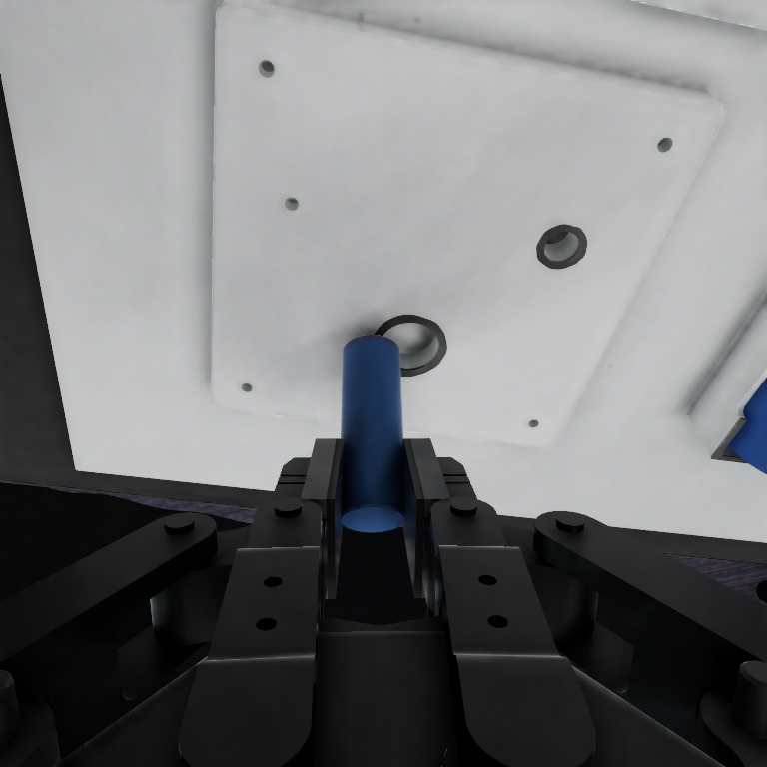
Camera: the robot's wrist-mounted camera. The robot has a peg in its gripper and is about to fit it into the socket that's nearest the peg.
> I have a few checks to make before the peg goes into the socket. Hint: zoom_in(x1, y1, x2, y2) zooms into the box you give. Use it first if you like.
zoom_in(220, 240, 530, 550)
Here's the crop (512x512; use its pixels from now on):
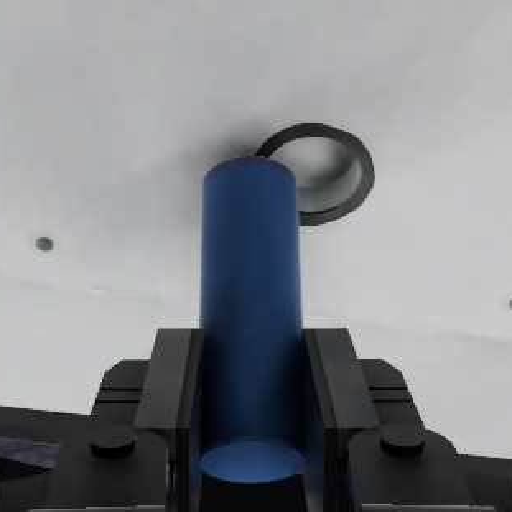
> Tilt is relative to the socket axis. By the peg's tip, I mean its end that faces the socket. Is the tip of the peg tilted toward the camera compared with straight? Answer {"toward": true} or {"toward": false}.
{"toward": true}
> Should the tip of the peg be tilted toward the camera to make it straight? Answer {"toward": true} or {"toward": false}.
{"toward": false}
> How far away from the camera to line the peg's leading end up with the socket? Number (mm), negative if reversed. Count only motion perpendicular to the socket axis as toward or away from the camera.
2
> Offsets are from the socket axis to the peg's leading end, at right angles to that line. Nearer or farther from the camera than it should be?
nearer
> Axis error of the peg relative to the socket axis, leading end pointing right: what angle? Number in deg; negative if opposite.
0
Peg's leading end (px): (249, 183)
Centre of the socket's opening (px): (312, 177)
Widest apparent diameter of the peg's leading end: 95 px
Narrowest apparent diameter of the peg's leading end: 57 px
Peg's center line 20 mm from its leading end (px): (250, 284)
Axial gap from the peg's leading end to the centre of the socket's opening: 4 mm
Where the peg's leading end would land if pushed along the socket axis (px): (249, 169)
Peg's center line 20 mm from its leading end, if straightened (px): (250, 263)
